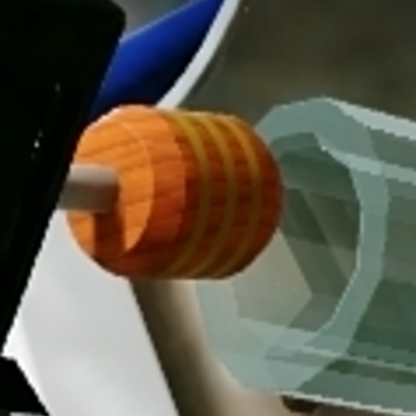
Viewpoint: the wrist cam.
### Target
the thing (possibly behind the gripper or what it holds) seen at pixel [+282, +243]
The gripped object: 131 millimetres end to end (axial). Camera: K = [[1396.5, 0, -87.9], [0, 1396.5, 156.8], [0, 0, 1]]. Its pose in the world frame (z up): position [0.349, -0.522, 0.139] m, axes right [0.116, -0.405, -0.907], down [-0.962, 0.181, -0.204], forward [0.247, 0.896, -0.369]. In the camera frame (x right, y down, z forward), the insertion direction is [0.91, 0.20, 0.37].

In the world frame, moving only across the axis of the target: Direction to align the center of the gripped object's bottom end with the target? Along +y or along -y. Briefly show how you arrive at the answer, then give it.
Move toward the bottom of the picture ≈ 5.2 mm, along [-0.96, 0.28, 0.00]
Move to the far side ≈ -6.0 mm, along [0.28, 0.96, 0.00]
y: 5.2 × 0.28 + -6.0 × 0.96 = -4.3 mm
So: -y
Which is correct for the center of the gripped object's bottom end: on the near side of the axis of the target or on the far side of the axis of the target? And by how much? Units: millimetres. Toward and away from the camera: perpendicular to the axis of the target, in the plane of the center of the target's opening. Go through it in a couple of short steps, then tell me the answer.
Leading end at [234, 198], target at [282, 243]
Gap along the axis ≈ 6.5 mm
Pushed straight in, it lands at [267, 206]
Its miss has a component of 23.3 px to the far side
Scale that way ≈ 3.87 px/mm
Offset = 23.3 / 3.87 = 6.0 mm
So: 6.0 mm to the far side
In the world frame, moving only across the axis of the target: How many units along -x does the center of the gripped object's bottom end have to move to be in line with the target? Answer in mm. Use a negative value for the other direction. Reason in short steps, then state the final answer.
Move toward the bottom of the picture ≈ 5.2 mm, along [-0.96, 0.28, 0.00]
Move to the far side ≈ -6.0 mm, along [0.28, 0.96, 0.00]
x: 5.2 × -0.96 + -6.0 × 0.28 = -6.7 mm
So: +6.7
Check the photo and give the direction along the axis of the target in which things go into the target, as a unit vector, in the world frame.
[0.00, 0.00, -1.00]
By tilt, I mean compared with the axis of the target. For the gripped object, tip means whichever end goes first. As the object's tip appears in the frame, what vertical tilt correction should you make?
Tip tilted down
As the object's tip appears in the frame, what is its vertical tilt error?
Tip tilted up
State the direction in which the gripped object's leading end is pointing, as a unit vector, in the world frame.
[0.16, 0.12, -0.98]
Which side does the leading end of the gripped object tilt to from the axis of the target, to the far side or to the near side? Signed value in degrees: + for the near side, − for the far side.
-10
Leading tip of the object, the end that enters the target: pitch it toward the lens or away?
Toward the lens
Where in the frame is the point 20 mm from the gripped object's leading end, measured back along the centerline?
[136, 192]
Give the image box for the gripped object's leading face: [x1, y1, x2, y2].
[185, 127, 287, 270]
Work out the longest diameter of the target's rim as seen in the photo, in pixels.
223
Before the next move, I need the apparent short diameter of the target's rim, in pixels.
137
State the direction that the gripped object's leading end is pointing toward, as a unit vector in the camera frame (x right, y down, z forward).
[0.86, 0.06, 0.51]
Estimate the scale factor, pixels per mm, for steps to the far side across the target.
4.0
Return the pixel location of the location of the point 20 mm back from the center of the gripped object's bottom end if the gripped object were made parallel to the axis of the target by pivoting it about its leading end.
[127, 173]
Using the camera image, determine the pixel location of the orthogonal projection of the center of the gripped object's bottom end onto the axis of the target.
[248, 235]
